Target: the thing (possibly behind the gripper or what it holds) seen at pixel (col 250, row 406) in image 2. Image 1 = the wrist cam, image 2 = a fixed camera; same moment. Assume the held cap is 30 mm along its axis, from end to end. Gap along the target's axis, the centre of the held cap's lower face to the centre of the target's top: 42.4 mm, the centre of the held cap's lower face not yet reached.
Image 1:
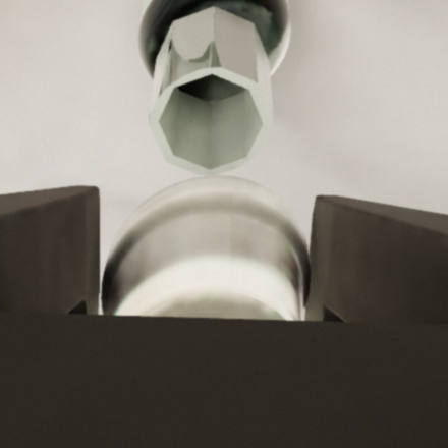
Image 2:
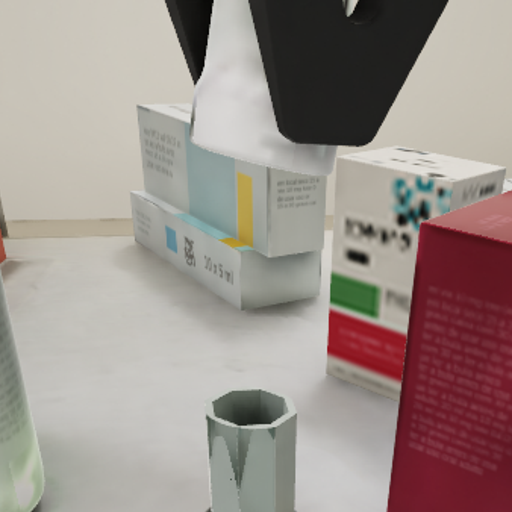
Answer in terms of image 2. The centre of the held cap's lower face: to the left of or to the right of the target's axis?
right
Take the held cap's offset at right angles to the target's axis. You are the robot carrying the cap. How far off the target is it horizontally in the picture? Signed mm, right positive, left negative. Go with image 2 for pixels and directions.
+2.3 mm
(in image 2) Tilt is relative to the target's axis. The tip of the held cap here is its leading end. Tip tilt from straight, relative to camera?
5° toward the camera.
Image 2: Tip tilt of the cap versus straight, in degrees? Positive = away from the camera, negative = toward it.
-5°
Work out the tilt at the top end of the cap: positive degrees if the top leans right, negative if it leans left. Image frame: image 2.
+9°
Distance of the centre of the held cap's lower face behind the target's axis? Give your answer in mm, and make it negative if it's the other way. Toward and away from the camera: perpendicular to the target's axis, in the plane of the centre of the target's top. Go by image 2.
1.4
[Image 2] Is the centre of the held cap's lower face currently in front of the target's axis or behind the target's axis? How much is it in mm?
behind, 1.4 mm
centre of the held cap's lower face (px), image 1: [206, 264]
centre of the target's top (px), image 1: [211, 122]
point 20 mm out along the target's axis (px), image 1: [209, 189]
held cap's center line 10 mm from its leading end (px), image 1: [205, 299]
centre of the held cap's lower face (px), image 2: [261, 159]
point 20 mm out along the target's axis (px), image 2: [248, 302]
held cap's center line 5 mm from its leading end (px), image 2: [266, 123]
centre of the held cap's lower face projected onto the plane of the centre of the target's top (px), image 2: [262, 403]
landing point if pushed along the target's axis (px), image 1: [211, 105]
